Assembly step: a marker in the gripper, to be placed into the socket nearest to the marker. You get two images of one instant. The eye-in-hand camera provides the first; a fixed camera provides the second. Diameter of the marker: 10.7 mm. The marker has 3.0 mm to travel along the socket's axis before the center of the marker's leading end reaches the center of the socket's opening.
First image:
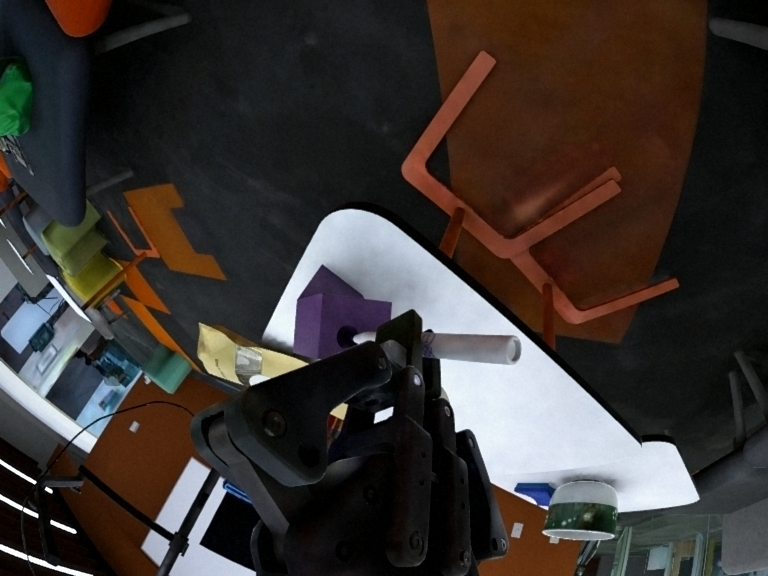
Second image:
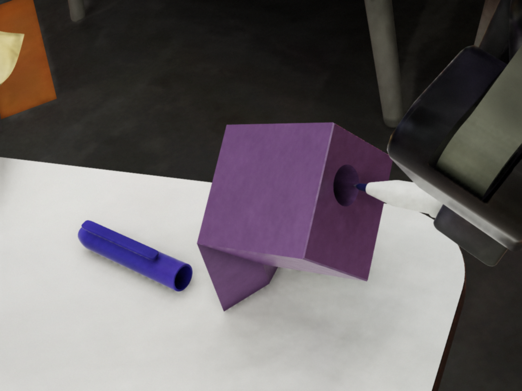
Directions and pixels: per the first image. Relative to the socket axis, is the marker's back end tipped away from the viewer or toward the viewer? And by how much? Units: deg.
Away, 6°

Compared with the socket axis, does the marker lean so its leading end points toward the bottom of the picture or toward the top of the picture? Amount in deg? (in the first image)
Up, 1°
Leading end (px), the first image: (350, 338)
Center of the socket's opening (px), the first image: (347, 337)
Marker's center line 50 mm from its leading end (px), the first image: (405, 343)
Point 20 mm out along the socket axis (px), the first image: (363, 338)
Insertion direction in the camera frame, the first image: [-0.51, 0.10, 0.86]
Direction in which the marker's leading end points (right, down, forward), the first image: [-0.59, 0.07, 0.80]
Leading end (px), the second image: (353, 185)
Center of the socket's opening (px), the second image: (346, 185)
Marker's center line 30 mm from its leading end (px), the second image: (426, 198)
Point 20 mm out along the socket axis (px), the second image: (395, 188)
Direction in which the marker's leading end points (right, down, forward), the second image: [-0.68, -0.15, 0.72]
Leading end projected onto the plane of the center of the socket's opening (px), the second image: (346, 185)
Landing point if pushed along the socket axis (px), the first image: (347, 337)

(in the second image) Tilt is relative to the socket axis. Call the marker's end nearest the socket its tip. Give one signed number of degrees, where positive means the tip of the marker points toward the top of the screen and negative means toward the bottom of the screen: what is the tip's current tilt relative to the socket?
6
